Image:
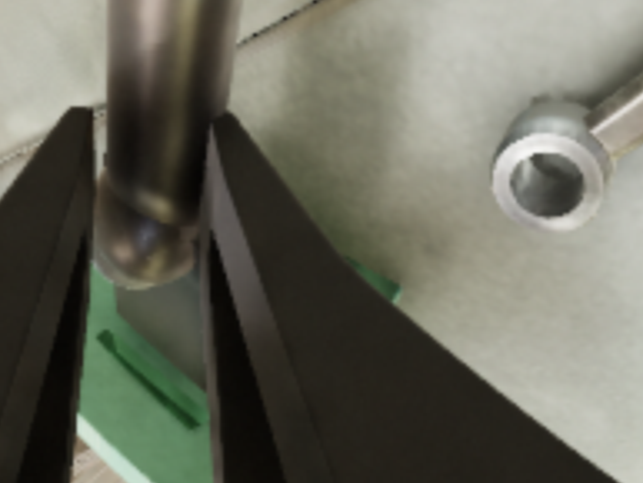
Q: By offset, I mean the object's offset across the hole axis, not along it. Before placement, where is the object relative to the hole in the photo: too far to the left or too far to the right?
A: It's too far to the right.
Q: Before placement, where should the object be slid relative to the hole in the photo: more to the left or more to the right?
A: It should be slid more to the left.
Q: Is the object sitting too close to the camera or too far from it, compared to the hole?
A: Too far
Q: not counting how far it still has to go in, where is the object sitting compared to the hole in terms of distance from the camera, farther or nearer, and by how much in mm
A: farther, 4.6 mm
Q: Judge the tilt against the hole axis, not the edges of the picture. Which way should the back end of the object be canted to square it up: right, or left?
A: It should be canted left.
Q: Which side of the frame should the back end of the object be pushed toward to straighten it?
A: Left
